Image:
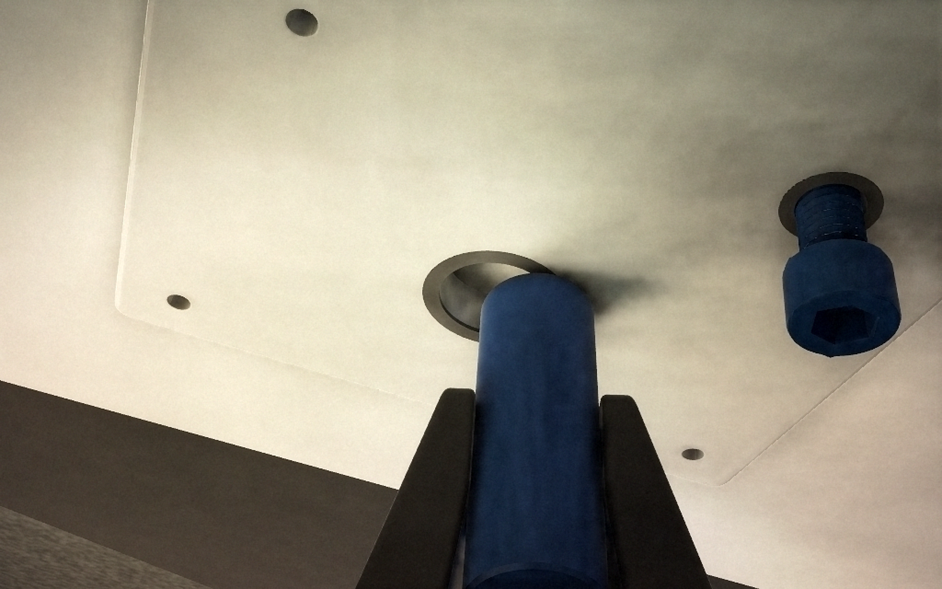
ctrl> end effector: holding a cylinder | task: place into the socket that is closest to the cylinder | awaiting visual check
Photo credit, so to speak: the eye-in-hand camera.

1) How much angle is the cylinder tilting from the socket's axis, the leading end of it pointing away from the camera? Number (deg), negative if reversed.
10

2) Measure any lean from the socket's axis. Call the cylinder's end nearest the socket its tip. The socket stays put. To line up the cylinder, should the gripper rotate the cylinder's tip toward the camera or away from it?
Rotate the tip 10° toward the camera.

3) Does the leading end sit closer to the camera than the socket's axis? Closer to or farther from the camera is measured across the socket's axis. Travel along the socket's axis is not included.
yes

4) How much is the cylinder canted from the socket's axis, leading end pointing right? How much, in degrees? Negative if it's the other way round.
-3

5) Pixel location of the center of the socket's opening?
(495, 300)

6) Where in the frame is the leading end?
(537, 314)

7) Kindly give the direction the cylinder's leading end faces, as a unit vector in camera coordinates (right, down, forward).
[0.05, -0.65, 0.76]

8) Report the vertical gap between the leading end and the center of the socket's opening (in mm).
2.6 mm

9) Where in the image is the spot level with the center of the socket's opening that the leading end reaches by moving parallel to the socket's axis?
(538, 300)

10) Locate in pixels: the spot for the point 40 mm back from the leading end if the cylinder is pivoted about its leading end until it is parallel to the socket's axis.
(510, 570)
